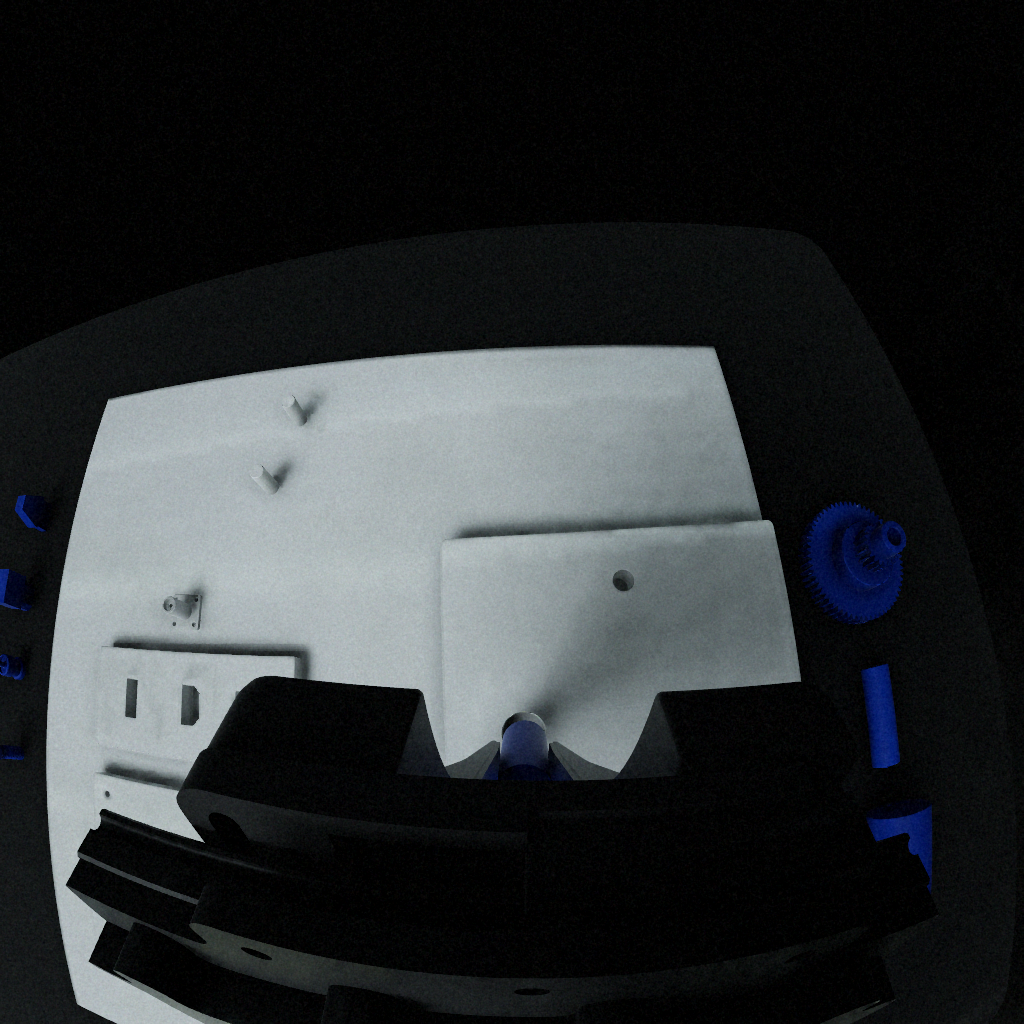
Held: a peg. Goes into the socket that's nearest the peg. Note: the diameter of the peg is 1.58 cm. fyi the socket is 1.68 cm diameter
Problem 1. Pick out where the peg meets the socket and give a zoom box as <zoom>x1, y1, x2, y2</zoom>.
<zoom>480, 690, 580, 790</zoom>
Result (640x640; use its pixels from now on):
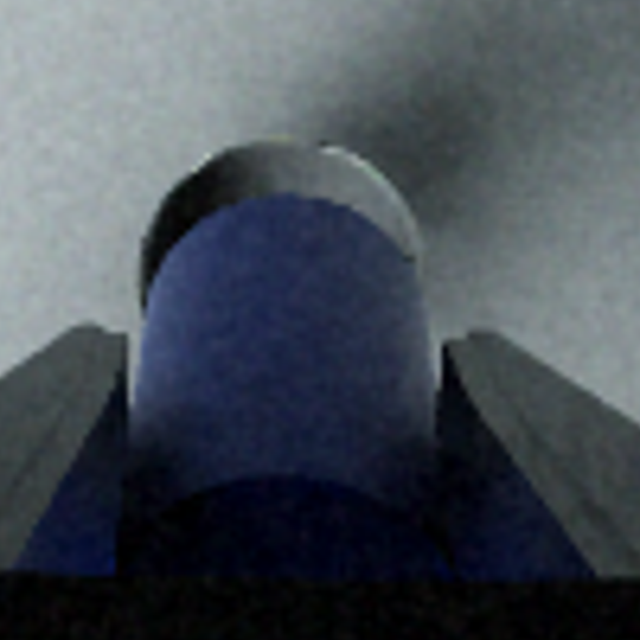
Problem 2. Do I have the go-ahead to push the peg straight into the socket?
Not yet. Swing the peg's tail end 15° toward the top of the picture, pivoting on its leading end. Move the peg 2.3 mm toward the top of the picture. Then slide it straight in.
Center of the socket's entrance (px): (282, 277)
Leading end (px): (286, 323)
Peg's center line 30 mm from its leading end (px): (283, 499)
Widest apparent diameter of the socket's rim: 285 px
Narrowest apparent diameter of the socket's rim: 271 px
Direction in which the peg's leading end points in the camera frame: [0.03, 0.14, 0.99]
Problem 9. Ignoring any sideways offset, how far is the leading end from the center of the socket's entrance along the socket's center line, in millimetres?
Hard to tell when looking along the axis: about 0 to 20 mm. A side view would help.
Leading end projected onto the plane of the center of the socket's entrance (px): (283, 315)
